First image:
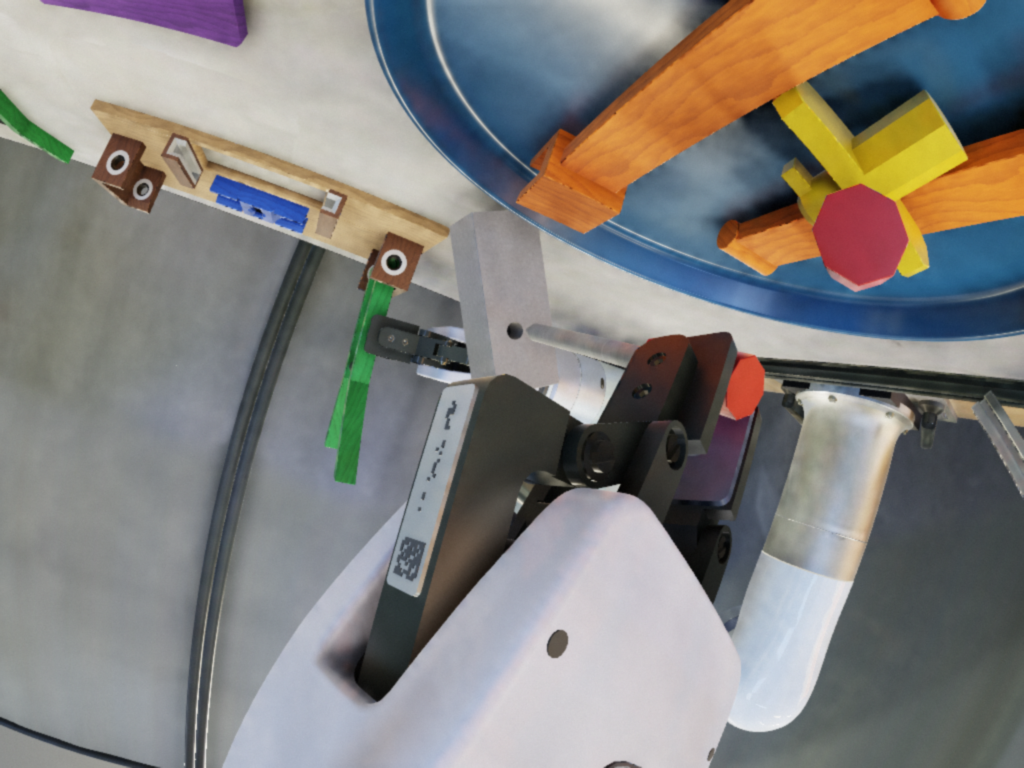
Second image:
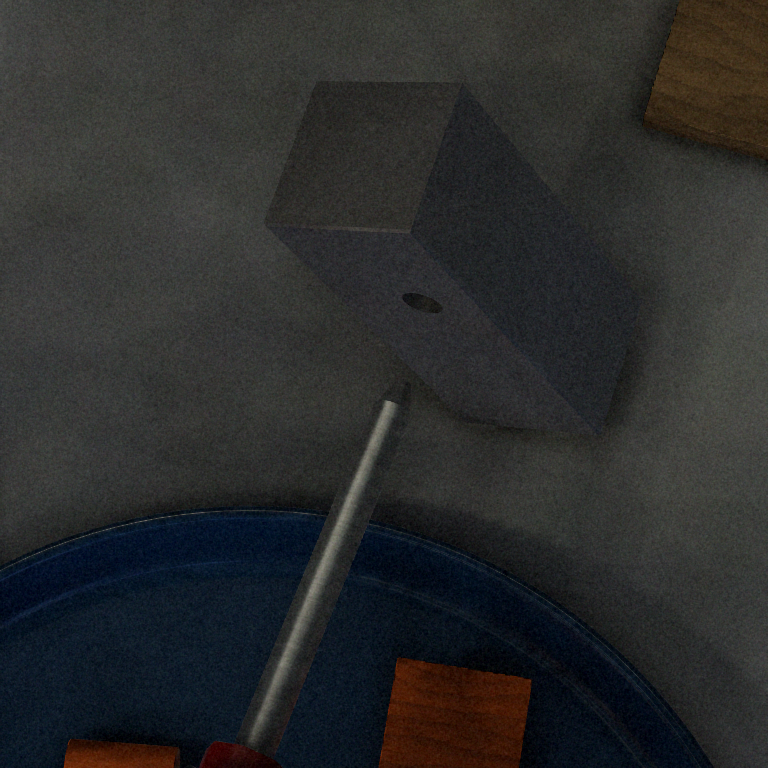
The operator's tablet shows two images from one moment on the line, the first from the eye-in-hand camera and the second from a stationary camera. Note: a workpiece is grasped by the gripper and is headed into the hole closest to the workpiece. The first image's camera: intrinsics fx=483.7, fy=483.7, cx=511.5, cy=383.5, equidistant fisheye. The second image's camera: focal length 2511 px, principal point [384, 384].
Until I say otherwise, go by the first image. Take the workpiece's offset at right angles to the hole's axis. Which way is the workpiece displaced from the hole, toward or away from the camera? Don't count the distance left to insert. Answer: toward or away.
toward
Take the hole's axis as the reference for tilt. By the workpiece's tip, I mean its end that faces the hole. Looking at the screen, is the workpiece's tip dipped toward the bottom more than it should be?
No
